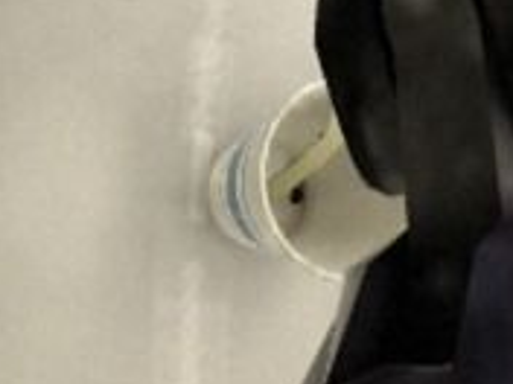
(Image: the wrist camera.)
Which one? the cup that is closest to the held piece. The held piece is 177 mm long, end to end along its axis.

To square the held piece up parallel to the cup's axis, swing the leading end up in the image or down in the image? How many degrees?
Unclear from this view: probably between 35° up and 8° down. I'd look again from closer, or from another side.
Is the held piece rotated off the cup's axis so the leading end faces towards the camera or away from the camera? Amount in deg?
Can't tell exactly from this view: probably between 8° towards and 35° away. A closer look or another angle would help.
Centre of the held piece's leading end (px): (355,175)
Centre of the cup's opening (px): (355,178)
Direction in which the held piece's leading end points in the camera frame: [-0.56, 0.10, 0.82]
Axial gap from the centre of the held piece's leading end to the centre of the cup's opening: 1 mm
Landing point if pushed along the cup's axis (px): (353,176)
